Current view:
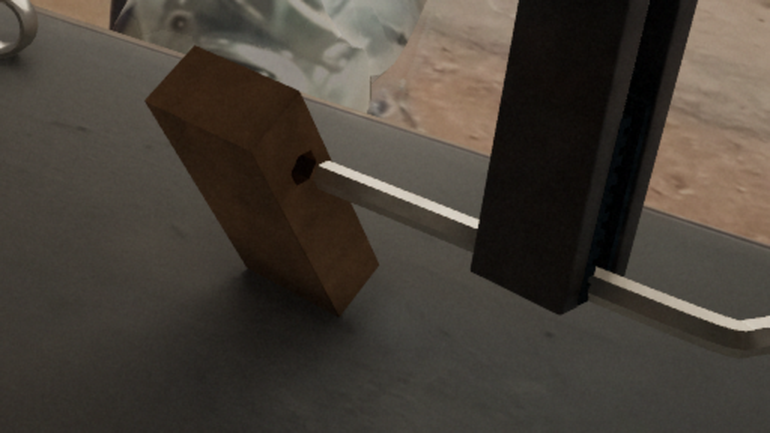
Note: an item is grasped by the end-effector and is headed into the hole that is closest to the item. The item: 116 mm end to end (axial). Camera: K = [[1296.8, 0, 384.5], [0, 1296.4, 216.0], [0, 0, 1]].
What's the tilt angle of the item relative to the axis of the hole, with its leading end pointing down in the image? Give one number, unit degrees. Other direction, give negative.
2
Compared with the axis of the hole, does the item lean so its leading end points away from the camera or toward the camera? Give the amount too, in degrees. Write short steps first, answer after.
Leading end at x=323, y=174
50 mm back along its center line: x=491, y=243
If it were straight, that would be at x=495, y=256
The difference has a component of 8.1 px toward the camera
At about 1.95 px/mm, that's 8.1 / 1.95 = 4.2 mm
Its tail end leans asin(4.2 / 50) = 5° that way, so its leading end points away from the camera
Answer: away, 5°
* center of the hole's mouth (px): x=303, y=167
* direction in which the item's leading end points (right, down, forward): [-0.76, -0.32, 0.57]
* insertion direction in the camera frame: [-0.78, -0.37, 0.50]
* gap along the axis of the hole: 5.7 mm
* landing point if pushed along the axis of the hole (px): x=305, y=166
